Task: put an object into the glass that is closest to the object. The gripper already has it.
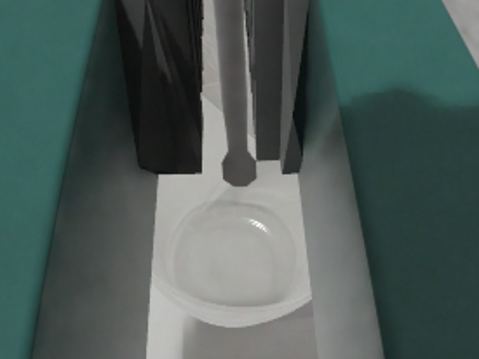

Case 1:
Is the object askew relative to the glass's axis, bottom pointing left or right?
right
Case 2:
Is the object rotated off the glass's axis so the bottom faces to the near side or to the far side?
near side
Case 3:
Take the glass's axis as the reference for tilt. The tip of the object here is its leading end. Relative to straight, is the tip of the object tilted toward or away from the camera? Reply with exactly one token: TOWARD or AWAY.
TOWARD
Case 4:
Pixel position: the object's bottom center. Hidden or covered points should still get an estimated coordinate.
(240, 185)
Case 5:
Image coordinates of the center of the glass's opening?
(244, 188)
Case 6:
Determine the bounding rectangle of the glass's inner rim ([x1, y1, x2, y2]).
[119, 84, 367, 305]
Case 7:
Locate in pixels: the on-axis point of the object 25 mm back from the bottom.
(237, 138)
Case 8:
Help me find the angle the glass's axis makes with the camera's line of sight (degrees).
19
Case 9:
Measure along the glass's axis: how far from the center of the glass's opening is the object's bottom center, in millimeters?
2.2 mm
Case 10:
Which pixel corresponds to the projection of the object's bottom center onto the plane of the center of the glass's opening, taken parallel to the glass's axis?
(240, 188)
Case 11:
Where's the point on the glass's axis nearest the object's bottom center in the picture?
(244, 185)
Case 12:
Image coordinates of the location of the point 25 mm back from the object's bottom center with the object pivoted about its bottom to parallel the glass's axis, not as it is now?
(243, 150)
